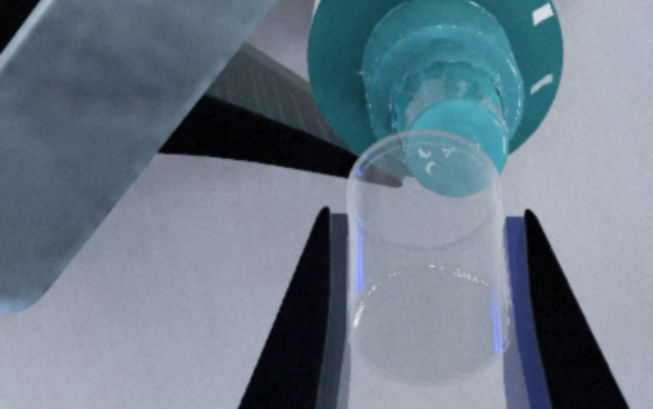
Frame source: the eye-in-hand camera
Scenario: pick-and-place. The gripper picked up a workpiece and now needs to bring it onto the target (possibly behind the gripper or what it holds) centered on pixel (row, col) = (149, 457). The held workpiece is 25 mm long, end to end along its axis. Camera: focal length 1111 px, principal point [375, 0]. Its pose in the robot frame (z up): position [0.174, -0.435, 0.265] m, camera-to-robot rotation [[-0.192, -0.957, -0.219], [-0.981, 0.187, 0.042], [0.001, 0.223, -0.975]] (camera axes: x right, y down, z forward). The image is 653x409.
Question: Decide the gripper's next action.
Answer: Swing the workpiece's back end 3° to the right and 16° nearer to the camera, pivoting on its leading end. Move the workpiece 5.4 mm to the right and 2.7 mm nearer to the camera. Then slide it straight on.

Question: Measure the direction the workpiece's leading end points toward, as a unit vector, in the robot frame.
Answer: [0.27, -0.06, -0.96]

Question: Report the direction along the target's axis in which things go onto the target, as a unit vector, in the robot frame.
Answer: [0.00, 0.00, -1.00]

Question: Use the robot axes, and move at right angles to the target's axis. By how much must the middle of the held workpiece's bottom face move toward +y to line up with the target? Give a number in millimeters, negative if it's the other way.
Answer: -5.5
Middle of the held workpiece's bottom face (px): [423, 191]
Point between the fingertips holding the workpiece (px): [427, 228]
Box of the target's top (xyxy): [404, 99, 508, 199]
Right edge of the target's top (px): [509, 142]
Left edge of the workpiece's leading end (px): [347, 200]
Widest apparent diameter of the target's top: 105 px
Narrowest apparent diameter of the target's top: 98 px
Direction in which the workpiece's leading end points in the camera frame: [0.01, -0.48, 0.88]
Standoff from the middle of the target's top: 6.3 mm
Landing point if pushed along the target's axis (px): [421, 173]
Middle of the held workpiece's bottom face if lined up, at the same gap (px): [460, 166]
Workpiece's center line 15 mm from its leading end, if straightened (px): [428, 240]
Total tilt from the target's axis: 16°
